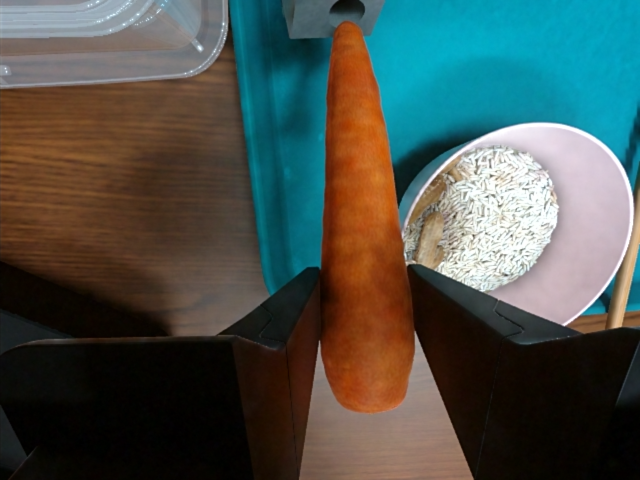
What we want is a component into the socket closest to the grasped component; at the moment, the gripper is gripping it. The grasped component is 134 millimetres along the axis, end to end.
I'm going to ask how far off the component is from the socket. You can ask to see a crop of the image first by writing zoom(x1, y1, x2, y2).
zoom(270, 0, 440, 170)
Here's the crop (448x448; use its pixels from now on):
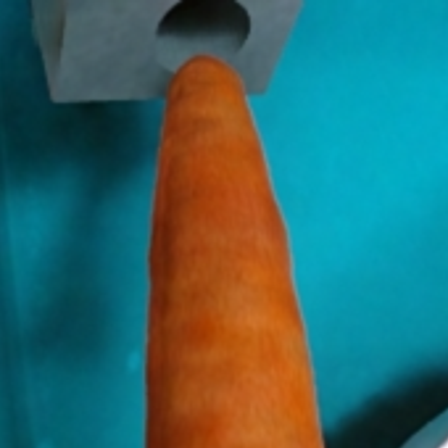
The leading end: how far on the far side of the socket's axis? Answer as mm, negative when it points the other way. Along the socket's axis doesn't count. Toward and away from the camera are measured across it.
2.4
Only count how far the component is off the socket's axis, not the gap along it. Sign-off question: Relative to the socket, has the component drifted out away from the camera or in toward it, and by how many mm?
Out away from the camera, 2.4 mm
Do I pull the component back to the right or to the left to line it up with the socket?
right
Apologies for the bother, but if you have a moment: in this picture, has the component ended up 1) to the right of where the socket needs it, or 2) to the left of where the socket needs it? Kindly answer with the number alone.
2
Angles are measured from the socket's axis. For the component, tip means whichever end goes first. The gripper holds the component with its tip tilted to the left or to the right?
The tip is tilted to the right.
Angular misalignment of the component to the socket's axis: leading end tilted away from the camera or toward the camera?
away
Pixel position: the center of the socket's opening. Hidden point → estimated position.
[201, 34]
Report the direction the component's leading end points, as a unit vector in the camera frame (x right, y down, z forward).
[-0.04, -0.99, 0.16]
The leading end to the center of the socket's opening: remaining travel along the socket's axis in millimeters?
2.1 mm
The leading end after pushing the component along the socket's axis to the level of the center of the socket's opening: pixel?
[199, 49]
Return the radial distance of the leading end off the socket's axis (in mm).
2.5 mm
